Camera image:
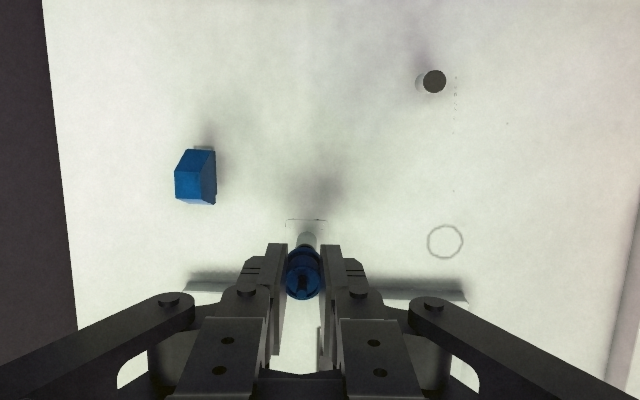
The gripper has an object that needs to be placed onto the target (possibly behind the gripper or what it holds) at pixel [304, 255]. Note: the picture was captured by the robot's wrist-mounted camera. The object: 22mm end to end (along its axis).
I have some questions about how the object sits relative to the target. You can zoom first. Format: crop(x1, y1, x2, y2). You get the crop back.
crop(260, 210, 360, 310)
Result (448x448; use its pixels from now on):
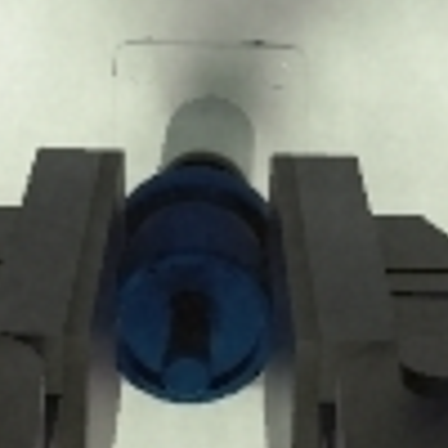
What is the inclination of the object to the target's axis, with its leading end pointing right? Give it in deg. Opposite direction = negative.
-4
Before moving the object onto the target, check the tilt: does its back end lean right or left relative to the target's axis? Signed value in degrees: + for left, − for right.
-4
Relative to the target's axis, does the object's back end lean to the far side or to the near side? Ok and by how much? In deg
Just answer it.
far side, 4°
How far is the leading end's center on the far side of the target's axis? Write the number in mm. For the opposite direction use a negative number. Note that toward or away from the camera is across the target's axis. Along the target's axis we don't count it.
2.7
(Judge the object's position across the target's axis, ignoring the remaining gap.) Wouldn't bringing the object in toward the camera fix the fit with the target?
Yes
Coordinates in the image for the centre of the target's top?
(201, 203)
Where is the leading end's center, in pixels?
(196, 240)
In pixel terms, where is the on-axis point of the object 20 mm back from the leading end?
(191, 359)
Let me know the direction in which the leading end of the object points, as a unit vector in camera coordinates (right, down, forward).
[-0.02, -0.30, 0.95]
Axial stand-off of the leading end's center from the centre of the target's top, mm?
1.5 mm
